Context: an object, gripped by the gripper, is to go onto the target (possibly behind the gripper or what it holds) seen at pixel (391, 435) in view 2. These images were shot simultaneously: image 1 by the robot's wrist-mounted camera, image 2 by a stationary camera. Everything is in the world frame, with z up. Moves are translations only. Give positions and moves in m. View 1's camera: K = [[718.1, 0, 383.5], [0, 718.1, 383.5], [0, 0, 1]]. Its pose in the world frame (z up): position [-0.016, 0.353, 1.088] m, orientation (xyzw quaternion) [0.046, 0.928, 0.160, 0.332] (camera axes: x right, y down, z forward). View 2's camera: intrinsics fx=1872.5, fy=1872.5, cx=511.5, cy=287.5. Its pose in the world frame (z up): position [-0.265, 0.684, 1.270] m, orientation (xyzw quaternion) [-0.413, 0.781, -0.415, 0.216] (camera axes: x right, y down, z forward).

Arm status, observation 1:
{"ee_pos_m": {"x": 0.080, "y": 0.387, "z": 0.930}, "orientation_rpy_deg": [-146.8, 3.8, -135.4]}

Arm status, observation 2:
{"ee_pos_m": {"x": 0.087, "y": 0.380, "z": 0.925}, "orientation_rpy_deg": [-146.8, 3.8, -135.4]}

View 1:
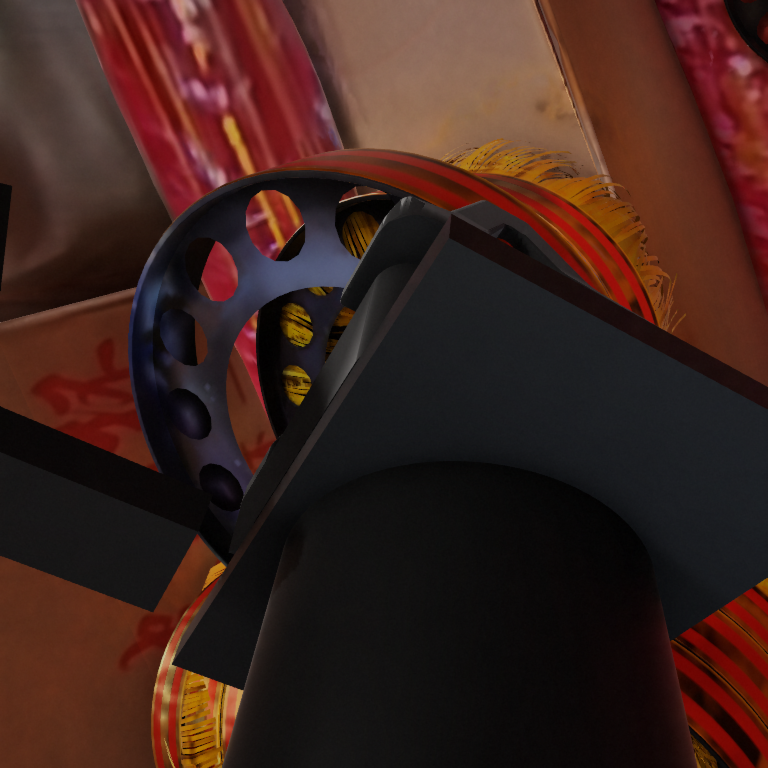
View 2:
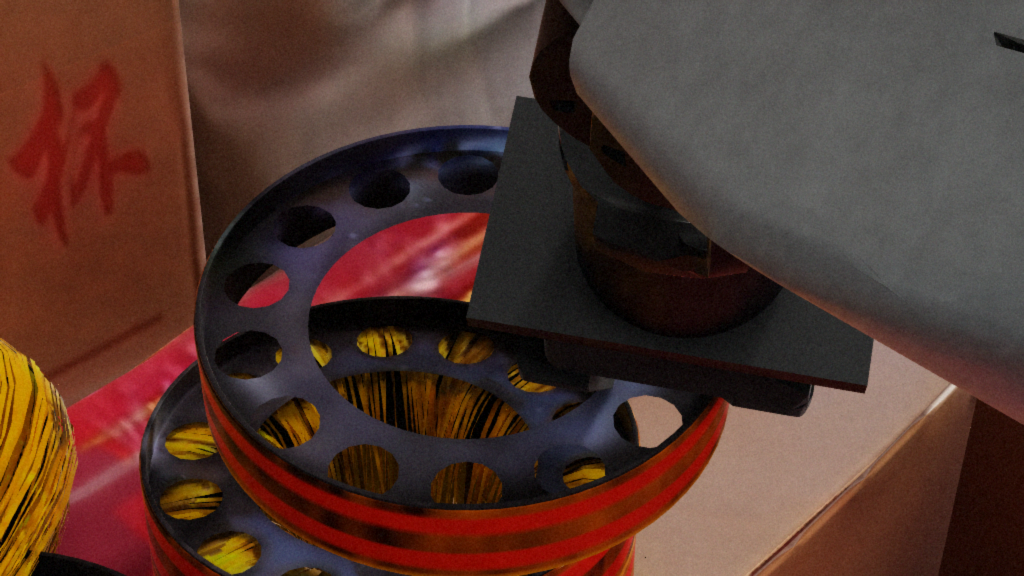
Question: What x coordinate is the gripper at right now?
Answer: 0.087 m
